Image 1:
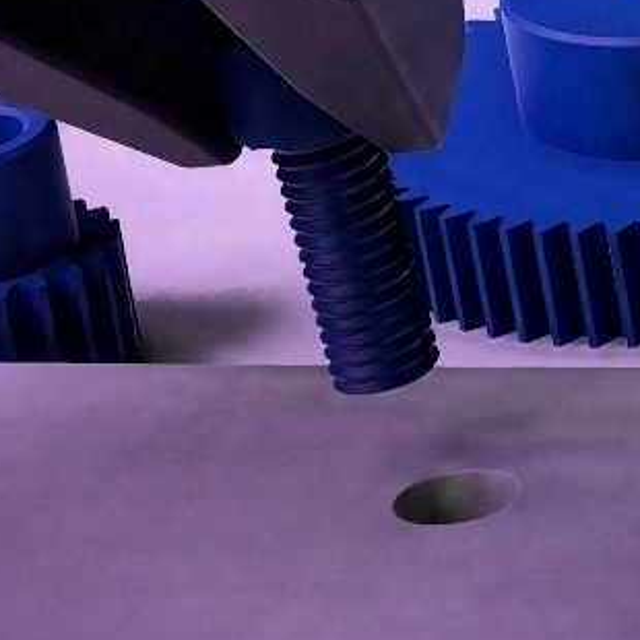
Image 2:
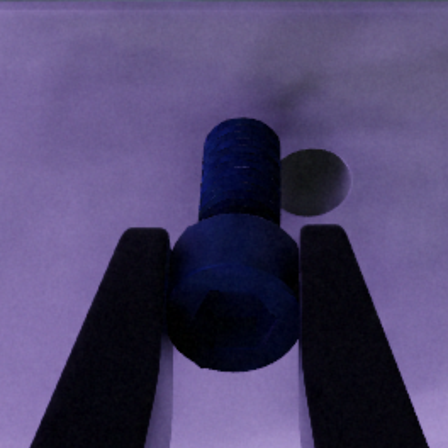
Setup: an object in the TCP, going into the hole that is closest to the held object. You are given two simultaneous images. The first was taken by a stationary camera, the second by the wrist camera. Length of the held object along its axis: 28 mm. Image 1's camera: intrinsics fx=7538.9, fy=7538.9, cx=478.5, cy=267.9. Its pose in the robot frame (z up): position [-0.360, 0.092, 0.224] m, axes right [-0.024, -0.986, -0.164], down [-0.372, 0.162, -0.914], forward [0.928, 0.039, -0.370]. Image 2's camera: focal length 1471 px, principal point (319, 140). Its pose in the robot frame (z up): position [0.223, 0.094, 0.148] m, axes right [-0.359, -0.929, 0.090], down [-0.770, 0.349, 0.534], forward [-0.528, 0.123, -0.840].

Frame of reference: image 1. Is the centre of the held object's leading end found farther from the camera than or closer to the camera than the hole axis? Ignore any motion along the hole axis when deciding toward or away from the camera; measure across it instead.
Farther
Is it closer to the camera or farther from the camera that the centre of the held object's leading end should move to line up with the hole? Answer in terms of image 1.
Closer
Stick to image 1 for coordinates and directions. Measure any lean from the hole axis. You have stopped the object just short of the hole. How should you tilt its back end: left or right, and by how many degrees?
Right, 4°
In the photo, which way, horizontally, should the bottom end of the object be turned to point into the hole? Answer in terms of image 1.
Left
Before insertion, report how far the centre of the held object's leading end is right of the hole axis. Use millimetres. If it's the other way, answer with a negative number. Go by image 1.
-3
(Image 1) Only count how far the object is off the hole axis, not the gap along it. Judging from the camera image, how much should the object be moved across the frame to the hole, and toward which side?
3 mm toward the right
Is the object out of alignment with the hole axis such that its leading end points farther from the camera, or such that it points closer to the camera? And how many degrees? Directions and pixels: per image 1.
2° closer
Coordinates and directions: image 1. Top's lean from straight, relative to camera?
2° away from the camera.
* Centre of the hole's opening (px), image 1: (456, 495)
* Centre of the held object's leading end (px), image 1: (386, 371)
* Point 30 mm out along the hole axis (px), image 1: (385, 107)
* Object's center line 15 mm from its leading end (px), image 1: (336, 181)
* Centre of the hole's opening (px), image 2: (310, 183)
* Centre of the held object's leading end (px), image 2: (242, 146)
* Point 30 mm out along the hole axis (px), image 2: (337, 359)
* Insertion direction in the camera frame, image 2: [-0.09, -0.53, 0.84]
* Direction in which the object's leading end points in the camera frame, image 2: [-0.01, -0.54, 0.84]
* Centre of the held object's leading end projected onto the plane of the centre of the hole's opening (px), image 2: (239, 118)
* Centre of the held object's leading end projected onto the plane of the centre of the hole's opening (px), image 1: (399, 442)
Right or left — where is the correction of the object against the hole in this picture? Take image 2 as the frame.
Right
